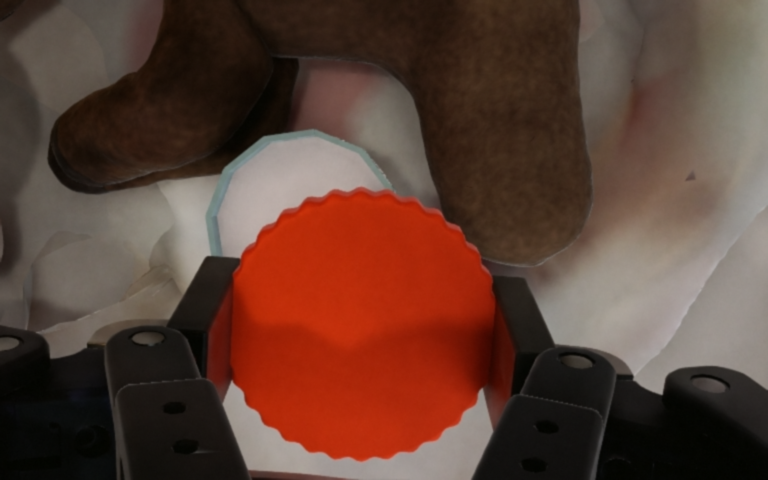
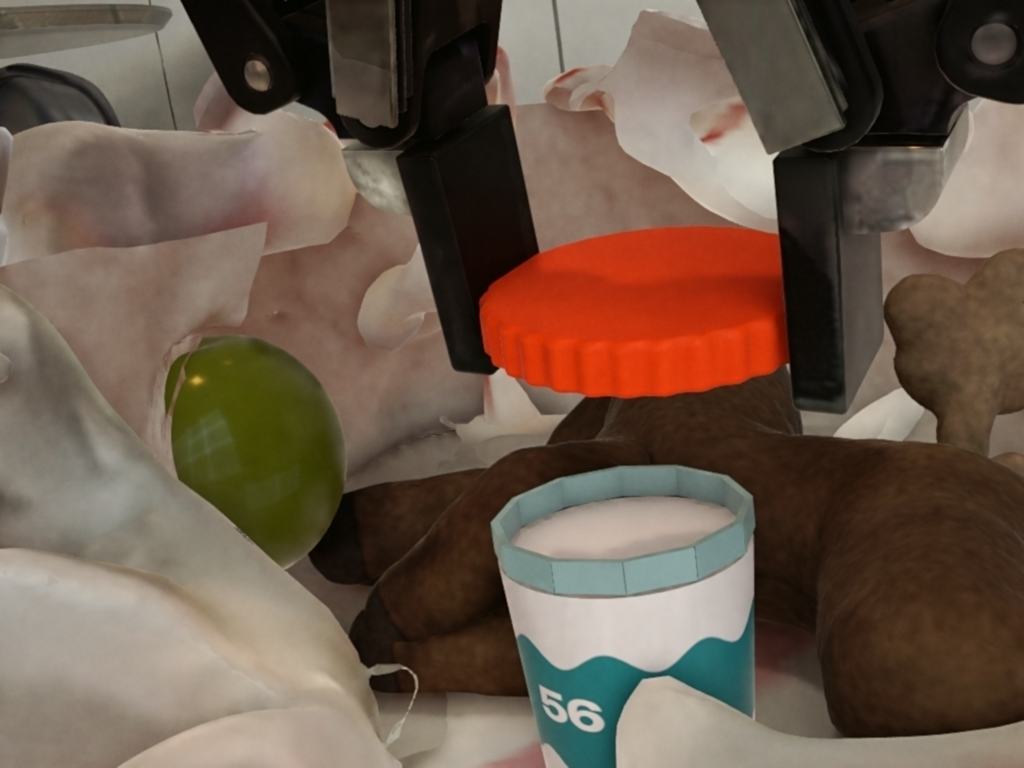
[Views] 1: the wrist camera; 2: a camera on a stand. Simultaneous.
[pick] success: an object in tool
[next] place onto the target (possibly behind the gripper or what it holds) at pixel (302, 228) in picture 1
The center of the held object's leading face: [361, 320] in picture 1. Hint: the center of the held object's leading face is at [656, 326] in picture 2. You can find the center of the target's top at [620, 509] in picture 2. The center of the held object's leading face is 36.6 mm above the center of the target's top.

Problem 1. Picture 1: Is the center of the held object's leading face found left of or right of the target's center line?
right

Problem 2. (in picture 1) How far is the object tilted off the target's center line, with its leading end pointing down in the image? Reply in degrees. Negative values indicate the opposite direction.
-8

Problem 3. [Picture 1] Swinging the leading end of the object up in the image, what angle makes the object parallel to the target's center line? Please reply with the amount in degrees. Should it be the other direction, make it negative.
-8

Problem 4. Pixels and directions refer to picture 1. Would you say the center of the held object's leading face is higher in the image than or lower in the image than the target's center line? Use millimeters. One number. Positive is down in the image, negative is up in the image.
16.0

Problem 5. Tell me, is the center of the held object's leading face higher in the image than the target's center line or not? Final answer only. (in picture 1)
no

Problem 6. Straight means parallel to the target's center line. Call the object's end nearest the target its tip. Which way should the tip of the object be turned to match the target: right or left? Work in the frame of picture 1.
Right

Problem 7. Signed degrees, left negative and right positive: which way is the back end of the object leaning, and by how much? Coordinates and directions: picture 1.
+4°
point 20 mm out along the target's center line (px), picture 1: [288, 232]
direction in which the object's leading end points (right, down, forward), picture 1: [-0.01, -0.19, 0.98]
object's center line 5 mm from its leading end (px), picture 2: [653, 295]
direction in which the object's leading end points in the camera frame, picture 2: [0.13, 0.91, 0.40]
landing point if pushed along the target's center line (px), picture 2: [680, 551]
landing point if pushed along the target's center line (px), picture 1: [374, 297]

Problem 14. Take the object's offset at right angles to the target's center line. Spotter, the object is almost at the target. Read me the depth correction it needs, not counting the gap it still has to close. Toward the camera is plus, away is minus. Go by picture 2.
-21.3 mm

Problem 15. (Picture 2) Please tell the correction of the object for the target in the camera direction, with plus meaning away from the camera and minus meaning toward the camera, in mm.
+21.3 mm

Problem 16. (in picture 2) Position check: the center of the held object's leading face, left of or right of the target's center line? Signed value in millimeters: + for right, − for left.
9.2

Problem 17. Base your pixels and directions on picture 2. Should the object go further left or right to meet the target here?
left
